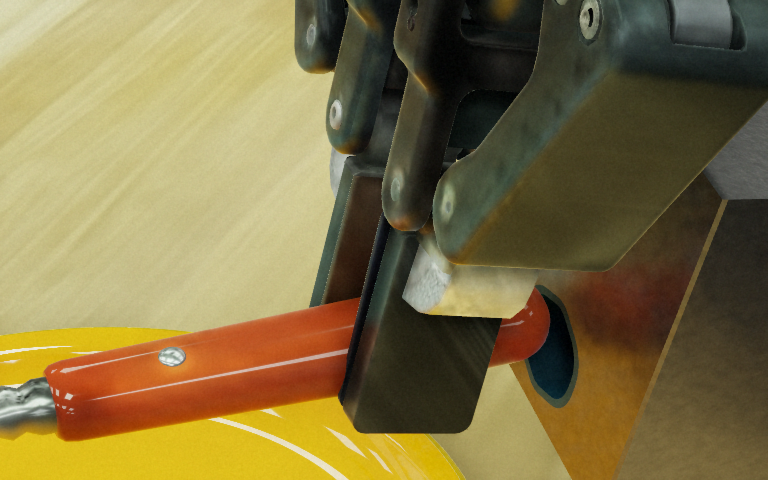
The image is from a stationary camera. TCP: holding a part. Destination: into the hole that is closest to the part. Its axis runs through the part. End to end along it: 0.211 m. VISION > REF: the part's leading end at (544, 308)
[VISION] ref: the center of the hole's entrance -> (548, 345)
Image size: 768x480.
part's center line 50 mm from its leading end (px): (269, 362)
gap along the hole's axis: 2.6 mm
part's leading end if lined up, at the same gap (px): (535, 346)
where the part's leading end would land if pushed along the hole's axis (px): (557, 308)
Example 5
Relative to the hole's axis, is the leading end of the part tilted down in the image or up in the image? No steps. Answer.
up
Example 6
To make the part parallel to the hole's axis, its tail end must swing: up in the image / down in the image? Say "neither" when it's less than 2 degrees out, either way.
up
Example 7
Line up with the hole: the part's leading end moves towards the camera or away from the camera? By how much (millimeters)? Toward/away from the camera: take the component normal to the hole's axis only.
away, 4.2 mm
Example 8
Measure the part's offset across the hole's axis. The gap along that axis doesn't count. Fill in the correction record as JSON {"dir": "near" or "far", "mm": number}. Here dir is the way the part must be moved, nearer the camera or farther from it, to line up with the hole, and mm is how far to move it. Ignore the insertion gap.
{"dir": "far", "mm": 4.2}
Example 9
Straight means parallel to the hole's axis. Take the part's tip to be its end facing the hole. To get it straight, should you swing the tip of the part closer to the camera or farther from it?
farther
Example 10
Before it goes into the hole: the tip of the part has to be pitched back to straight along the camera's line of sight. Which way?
Away from the lens
